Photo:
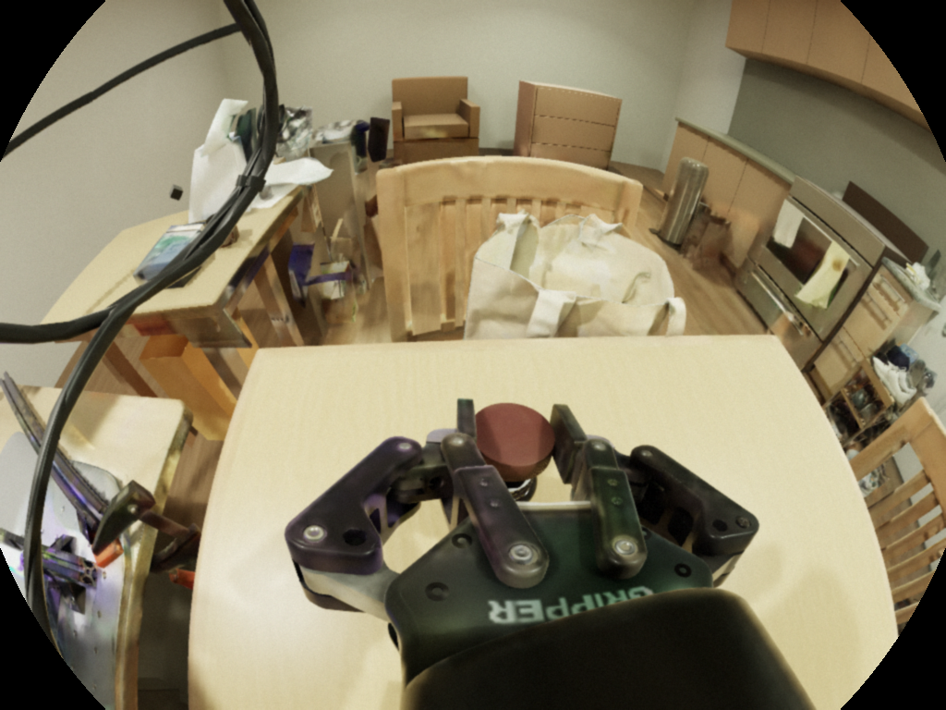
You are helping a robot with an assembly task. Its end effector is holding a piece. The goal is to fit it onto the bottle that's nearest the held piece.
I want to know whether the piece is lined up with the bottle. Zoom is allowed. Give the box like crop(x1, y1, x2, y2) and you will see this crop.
crop(410, 390, 600, 580)
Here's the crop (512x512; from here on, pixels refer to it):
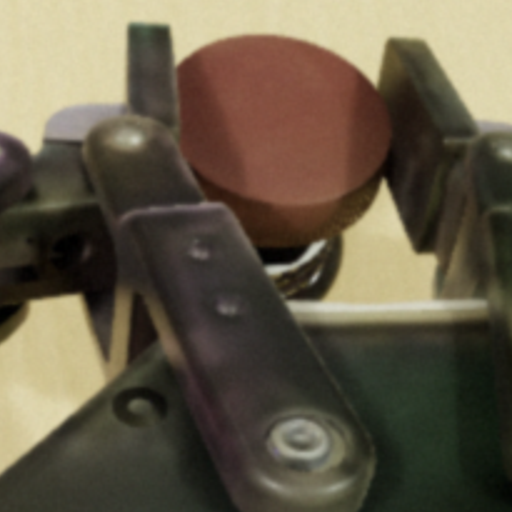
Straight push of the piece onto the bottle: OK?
Not yet. Tilt the piece's top 14 deg closer to the camera, pivoting on its lower end. Move the piece 7.8 mm farther from the camera. Then guide it straight on.
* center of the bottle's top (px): (256, 199)
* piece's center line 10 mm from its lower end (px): (277, 114)
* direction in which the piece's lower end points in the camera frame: [-0.10, 0.82, 0.56]
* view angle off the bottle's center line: 25 deg
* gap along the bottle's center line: 36.2 mm
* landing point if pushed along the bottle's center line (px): (246, 230)
